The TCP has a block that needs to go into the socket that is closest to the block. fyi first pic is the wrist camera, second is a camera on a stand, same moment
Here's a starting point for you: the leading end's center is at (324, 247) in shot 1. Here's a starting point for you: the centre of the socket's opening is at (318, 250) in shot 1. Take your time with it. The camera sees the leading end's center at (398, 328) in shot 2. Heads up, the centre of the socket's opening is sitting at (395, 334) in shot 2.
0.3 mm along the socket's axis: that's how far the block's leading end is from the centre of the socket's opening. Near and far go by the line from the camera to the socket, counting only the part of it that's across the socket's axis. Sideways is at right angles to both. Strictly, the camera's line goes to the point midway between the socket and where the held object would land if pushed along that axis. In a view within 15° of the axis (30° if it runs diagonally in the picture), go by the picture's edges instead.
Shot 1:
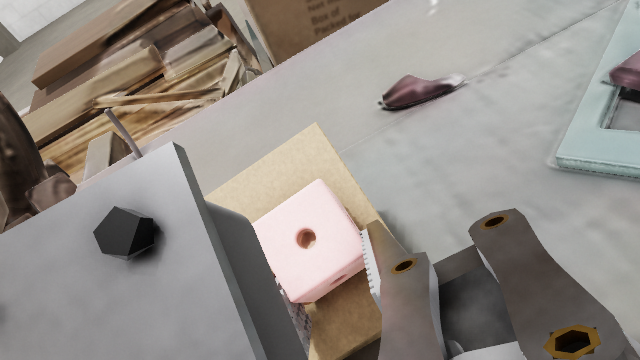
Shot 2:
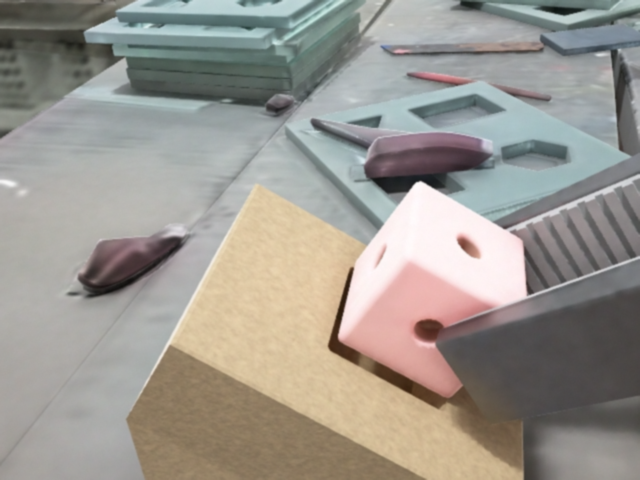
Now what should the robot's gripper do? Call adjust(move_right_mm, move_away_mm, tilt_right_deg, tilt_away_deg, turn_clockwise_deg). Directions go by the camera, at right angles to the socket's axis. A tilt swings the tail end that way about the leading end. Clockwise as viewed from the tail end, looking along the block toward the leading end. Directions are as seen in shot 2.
adjust(0.4, -2.6, 0, -1, 1)
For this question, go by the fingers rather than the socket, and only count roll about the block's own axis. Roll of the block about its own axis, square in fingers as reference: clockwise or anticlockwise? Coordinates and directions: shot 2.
Anticlockwise
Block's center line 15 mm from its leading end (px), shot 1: (315, 243)
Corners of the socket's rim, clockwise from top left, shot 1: (266, 238), (331, 196), (373, 262), (305, 307)
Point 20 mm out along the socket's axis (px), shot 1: (305, 245)
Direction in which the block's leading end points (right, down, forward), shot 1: [0.21, 0.24, 0.95]
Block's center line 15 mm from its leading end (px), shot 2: (433, 288)
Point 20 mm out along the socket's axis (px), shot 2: (442, 281)
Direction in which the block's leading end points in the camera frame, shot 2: [-0.46, 0.67, 0.58]
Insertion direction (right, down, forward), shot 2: [-0.46, 0.66, 0.59]
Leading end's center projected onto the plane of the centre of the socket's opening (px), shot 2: (398, 328)
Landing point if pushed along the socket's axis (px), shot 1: (324, 247)
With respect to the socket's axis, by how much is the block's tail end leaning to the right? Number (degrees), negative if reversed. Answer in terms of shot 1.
1
